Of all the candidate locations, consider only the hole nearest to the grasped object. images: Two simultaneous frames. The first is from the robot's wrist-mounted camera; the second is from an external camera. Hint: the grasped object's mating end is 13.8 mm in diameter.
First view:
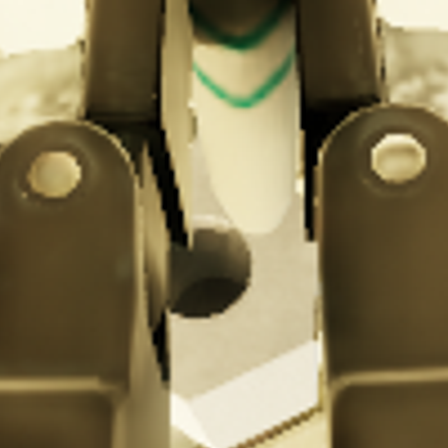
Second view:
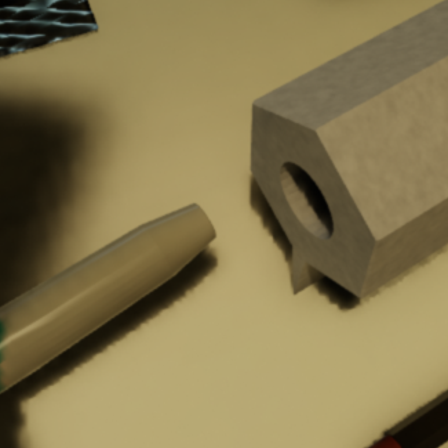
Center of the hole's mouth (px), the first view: [198, 266]
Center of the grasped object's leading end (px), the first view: [257, 209]
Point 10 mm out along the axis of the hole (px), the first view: [192, 249]
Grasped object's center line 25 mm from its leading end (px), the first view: [250, 132]
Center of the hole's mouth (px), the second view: [305, 201]
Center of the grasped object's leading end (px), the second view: [205, 219]
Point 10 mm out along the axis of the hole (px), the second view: [265, 224]
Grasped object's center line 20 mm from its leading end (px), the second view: [123, 272]
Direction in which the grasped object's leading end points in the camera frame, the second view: [0.83, -0.53, 0.19]
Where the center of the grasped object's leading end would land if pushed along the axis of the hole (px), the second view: [275, 180]
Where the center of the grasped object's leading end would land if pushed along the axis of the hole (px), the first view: [262, 242]

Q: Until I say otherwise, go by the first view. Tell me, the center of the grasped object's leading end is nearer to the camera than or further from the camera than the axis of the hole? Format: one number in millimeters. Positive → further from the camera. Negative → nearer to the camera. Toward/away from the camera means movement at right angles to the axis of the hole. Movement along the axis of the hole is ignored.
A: 1.4

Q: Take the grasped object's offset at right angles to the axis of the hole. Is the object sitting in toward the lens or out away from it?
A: out

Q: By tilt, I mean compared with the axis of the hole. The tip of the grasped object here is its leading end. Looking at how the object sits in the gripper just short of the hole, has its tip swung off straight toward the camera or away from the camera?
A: Its tip has swung 6° toward the camera.

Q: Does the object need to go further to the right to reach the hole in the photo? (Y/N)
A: N

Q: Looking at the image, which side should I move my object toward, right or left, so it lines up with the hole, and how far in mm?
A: Left, 11.1 mm

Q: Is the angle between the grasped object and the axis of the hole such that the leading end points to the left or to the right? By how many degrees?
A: 2 degrees left

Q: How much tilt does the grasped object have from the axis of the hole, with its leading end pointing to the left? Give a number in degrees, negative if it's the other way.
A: 2
